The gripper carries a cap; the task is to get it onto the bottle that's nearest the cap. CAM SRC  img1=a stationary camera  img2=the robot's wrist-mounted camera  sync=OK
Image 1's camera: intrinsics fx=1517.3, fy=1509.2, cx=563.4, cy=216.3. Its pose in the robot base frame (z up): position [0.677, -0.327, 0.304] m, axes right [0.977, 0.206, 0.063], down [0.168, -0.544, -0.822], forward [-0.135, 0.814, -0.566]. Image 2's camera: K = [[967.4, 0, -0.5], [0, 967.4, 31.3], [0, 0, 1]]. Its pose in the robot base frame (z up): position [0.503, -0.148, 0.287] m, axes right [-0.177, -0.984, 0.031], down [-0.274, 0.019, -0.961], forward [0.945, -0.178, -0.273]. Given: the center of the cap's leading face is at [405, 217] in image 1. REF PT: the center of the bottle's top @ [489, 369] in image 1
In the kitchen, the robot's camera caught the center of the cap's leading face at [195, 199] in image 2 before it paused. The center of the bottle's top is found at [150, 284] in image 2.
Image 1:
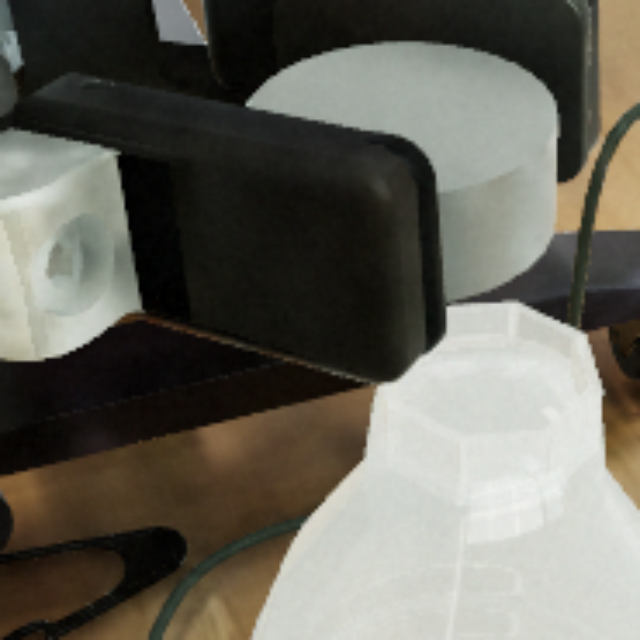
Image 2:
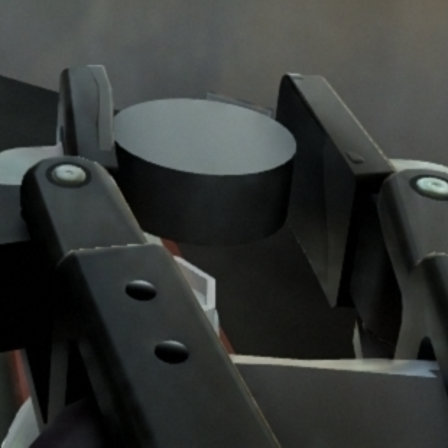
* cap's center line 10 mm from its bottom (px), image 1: [402, 130]
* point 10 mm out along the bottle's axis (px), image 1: [493, 295]
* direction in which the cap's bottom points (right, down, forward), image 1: [-0.03, 0.84, 0.55]
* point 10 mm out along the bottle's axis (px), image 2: [154, 233]
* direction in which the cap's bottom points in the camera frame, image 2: [-0.02, 0.95, 0.32]
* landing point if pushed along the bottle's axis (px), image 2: [184, 308]
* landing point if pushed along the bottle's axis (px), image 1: [404, 374]

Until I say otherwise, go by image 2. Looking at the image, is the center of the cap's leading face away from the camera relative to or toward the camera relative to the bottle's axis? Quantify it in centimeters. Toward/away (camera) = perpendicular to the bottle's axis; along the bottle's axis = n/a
toward, 0.66 cm

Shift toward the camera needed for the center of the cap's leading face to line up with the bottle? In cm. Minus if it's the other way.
-0.66

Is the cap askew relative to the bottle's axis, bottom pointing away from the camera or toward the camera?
away

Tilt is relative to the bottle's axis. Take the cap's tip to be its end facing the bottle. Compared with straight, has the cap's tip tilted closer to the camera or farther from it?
Farther from the camera.

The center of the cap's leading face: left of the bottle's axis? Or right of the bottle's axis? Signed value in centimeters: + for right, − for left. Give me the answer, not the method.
0.63

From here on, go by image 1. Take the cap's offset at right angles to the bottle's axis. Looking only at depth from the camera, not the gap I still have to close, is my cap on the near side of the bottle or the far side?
It's on the near side.
